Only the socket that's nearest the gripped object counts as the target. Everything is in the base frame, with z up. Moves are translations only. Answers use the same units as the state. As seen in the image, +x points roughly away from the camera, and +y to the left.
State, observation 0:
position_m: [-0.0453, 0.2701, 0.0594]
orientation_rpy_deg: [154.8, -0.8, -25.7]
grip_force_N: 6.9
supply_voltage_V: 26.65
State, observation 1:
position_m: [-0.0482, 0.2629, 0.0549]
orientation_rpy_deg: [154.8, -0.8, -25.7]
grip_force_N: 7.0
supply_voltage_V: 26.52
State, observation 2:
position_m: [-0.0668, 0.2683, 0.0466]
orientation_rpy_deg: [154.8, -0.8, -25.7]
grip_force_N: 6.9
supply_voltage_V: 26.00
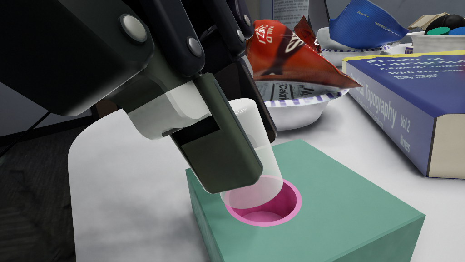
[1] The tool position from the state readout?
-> [-0.0668, 0.2683, 0.0466]
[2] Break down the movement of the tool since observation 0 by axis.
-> [-0.0215, -0.0018, -0.0128]
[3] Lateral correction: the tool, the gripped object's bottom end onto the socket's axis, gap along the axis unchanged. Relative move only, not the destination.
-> [-0.0006, -0.0044, 0.0000]
